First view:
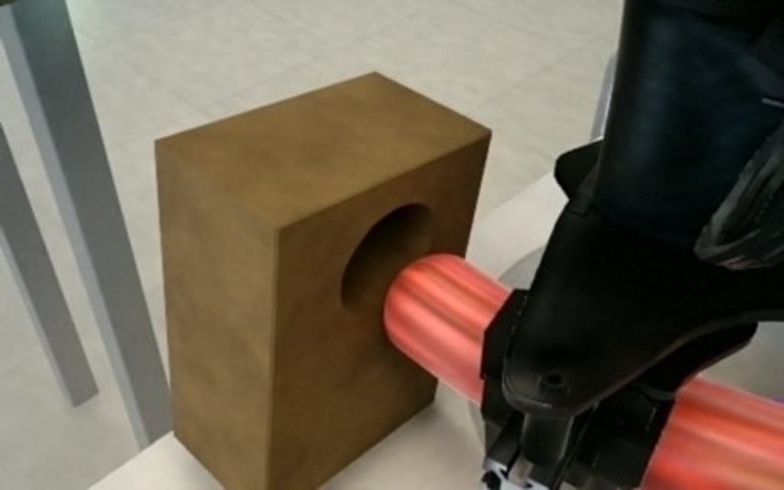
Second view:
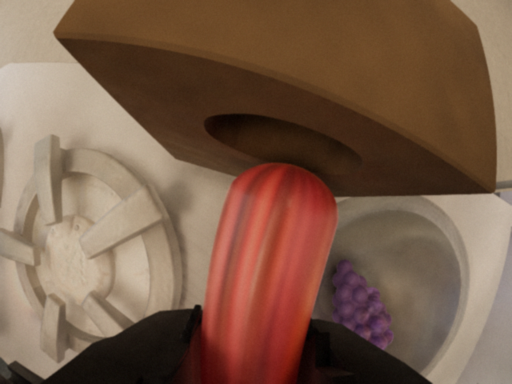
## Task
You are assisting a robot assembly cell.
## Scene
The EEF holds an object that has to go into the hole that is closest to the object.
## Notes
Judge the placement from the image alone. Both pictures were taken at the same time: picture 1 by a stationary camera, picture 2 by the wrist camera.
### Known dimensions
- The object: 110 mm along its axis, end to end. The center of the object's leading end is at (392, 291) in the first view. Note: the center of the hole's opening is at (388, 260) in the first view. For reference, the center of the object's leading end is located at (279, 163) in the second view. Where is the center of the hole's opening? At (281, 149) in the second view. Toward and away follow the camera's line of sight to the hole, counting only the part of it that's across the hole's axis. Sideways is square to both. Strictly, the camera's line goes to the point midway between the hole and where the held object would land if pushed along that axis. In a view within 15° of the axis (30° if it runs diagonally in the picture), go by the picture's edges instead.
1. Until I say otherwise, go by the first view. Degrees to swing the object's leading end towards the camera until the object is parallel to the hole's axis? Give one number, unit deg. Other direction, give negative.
-9
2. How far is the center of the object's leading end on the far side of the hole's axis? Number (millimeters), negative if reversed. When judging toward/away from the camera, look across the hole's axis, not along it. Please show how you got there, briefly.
The first view: leading end at (392, 291), hole at (388, 260)
The second view: leading end at (279, 163), hole at (281, 149)
Let g be the gap along the axis, d the offset away from the first view's camera, and s the offset downward in the first view
s ≈ 5.4 mm
In the first view it looks 4.9 mm out along the axis: 0.87 g + 0.5 d - 0.01 s = 4.9
In the second view it looks 0.3 mm across the axis (right is positive): 0.56 d - 0.83 s = 0.3
Solving: g = 0.8 mm, d = 8.5 mm
Answer: +8.5
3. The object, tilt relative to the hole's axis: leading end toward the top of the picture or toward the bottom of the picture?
down
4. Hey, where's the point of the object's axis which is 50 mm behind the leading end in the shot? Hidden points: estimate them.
(589, 380)
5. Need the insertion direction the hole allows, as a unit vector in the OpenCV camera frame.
[-0.72, -0.47, 0.51]
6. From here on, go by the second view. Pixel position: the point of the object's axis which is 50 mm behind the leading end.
(266, 358)
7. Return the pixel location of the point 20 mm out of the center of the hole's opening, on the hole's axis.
(253, 251)
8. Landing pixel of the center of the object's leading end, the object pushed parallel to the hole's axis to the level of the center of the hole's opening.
(279, 160)
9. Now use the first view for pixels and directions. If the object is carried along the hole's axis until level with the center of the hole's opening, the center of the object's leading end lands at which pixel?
(390, 289)
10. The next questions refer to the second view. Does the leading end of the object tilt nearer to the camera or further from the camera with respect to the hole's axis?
nearer
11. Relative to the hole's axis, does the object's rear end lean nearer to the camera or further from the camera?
further
